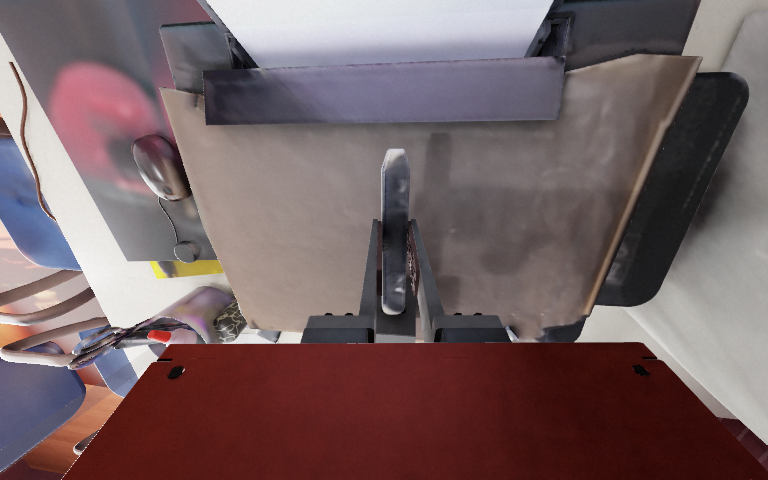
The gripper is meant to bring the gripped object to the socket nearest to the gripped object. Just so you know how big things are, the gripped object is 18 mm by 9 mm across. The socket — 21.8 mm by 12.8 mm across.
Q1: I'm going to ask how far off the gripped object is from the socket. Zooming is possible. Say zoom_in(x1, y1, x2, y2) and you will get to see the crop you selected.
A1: zoom_in(350, 230, 460, 340)
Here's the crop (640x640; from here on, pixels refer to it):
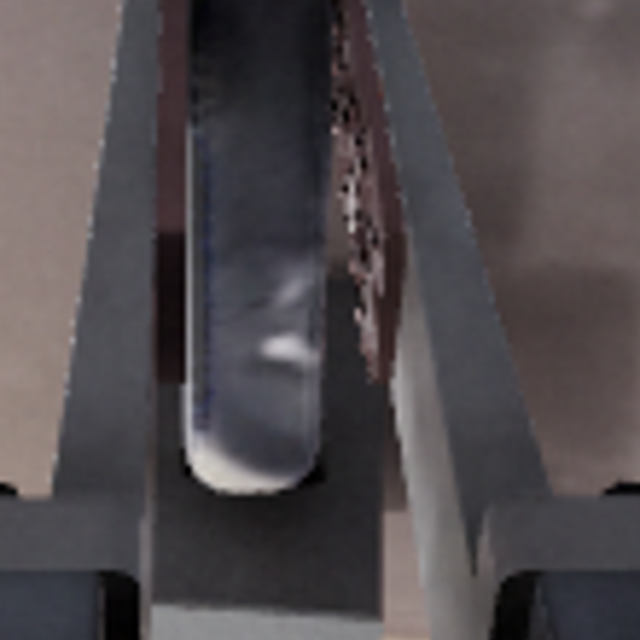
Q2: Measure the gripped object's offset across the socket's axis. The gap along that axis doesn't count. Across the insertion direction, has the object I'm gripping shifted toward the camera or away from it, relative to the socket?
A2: It has shifted toward the camera.
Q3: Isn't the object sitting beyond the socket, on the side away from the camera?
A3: No
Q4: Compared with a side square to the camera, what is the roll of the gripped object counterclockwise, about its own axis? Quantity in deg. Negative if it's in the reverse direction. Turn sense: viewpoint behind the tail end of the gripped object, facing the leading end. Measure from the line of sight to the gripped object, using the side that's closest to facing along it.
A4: +4
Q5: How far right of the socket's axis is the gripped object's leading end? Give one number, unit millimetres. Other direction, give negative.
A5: 0
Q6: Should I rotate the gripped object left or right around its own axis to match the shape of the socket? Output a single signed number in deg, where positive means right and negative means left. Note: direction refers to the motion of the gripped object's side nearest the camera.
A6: -8
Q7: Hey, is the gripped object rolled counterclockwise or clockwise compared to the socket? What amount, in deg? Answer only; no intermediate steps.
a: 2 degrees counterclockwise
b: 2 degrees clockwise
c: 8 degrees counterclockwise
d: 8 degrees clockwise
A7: c
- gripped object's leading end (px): [250, 476]
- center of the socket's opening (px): [253, 453]
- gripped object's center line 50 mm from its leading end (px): [256, 154]
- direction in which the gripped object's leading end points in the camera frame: [0.00, 0.91, 0.41]
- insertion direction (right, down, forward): [0.01, 0.91, 0.41]
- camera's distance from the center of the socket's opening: 23.4 cm
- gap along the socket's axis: 3 mm
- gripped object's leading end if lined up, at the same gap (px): [253, 438]
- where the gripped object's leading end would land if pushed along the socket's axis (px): [250, 492]
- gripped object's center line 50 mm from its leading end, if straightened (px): [250, 153]
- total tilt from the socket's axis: 1 degree
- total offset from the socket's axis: 8 mm
